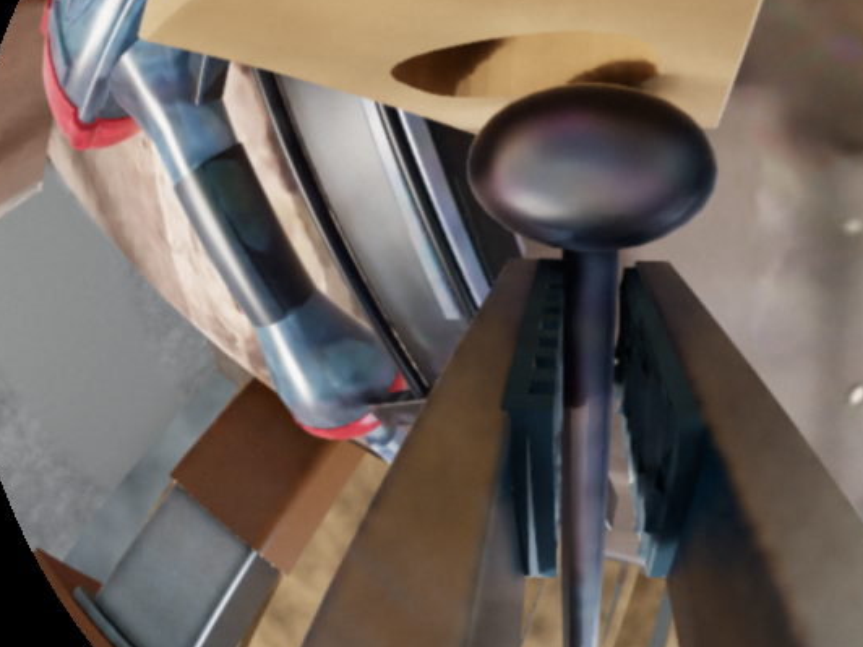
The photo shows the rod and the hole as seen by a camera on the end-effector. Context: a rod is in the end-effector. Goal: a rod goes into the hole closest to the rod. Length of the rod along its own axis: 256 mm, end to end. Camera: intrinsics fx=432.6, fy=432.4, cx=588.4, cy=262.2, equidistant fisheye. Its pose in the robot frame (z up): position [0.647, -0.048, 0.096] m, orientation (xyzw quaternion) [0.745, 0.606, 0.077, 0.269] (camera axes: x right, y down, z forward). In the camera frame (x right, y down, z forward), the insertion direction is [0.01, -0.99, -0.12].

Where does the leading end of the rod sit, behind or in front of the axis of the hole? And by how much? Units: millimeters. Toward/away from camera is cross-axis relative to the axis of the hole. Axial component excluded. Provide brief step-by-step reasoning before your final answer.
Leading end at (592, 90), hole at (522, 70)
Gap along the axis ≈ 1.5 mm
Pushed straight in, it lands at (592, 81)
Its miss has a component of 10.6 px away from the viewer
Scale that way ≈ 1.94 px/mm
Offset = 10.6 / 1.94 = 5.5 mm
So: 5.5 mm behind

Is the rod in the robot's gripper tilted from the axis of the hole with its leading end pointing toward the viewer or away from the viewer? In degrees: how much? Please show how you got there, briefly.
If it were straight, the rod would be seen about 74° from end-on
It's seen about 74° from end-on
Its back end leans 74 - 74 = 0°
So: 0°

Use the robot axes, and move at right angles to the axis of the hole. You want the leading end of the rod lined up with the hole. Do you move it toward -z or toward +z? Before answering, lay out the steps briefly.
Move to the right ≈ -11.0 mm, along [0.29, 0.92, -0.27]
Move away from the viewer ≈ -5.4 mm, along [0.32, -0.36, -0.88]
z: -11.0 × -0.27 + -5.4 × -0.88 = 7.7 mm
So: +z

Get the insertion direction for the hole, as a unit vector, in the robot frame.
[-0.90, 0.16, -0.39]

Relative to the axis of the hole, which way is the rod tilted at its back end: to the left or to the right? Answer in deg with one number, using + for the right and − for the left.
-1

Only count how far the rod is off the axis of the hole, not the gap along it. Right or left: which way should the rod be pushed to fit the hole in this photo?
It should be pushed to the left.

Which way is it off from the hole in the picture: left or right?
Right

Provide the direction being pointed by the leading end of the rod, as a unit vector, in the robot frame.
[-0.90, 0.18, -0.39]

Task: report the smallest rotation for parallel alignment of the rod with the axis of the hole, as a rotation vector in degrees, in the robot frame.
[0, 0, 1]
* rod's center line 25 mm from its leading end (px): (588, 244)
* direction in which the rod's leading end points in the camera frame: [0.03, -0.99, -0.12]
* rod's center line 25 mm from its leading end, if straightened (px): (591, 244)
